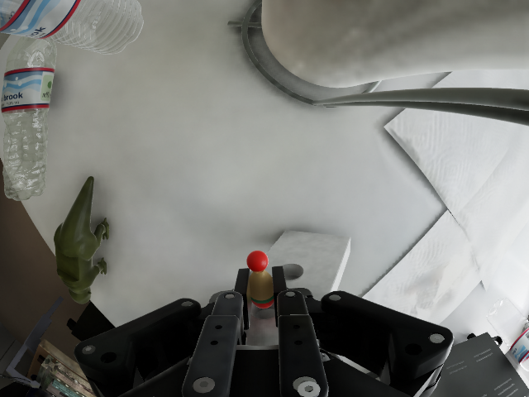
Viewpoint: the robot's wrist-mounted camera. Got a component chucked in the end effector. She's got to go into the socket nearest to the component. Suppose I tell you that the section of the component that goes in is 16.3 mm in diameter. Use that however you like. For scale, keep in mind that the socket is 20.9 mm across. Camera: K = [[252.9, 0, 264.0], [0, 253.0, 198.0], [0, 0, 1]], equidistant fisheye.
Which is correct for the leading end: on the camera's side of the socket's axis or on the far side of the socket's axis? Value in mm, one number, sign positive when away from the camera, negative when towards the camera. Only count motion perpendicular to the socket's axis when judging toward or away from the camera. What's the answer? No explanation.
-0.2
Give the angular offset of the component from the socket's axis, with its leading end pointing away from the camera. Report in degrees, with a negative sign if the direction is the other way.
9.0
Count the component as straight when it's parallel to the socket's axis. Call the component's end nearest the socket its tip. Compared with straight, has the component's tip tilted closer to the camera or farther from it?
Farther from the camera.
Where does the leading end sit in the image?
(264, 301)
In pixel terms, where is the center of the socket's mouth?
(265, 307)
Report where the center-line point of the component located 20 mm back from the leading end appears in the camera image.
(260, 280)
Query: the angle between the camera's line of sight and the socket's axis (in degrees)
45.9°
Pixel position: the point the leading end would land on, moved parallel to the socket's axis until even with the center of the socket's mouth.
(265, 307)
